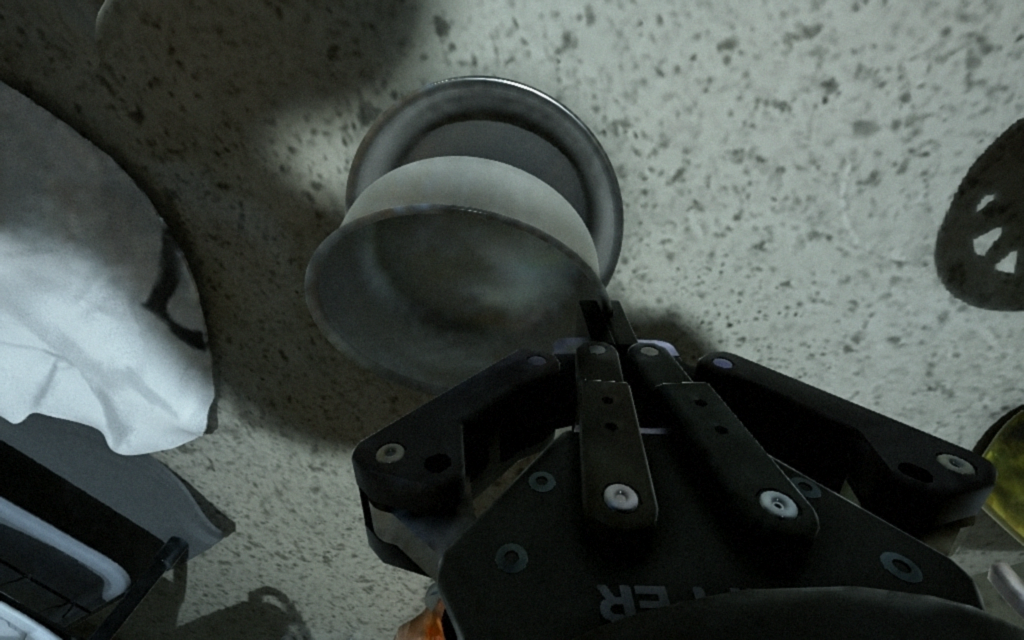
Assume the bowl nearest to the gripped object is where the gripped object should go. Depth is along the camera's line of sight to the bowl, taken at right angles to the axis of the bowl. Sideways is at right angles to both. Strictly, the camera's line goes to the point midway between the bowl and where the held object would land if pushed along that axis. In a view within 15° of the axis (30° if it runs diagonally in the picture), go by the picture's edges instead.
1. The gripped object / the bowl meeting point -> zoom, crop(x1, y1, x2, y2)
crop(310, 0, 750, 440)
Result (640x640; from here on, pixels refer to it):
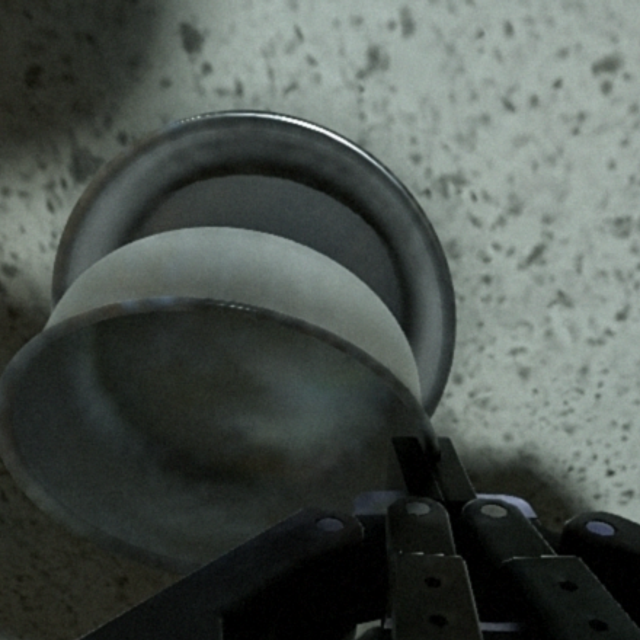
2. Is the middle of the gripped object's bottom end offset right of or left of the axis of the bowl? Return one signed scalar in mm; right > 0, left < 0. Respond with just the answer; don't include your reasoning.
0.6
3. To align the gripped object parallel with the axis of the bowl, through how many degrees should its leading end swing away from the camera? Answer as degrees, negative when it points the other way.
20
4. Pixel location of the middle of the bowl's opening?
[249, 342]
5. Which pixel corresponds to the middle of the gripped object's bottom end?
[239, 367]
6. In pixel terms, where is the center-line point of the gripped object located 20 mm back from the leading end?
[230, 417]
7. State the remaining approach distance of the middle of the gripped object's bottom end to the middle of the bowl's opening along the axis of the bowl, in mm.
23.6 mm
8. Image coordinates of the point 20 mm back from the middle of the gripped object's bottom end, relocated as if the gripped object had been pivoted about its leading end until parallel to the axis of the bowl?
[226, 393]
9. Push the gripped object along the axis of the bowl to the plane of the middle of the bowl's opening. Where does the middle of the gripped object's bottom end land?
[251, 342]
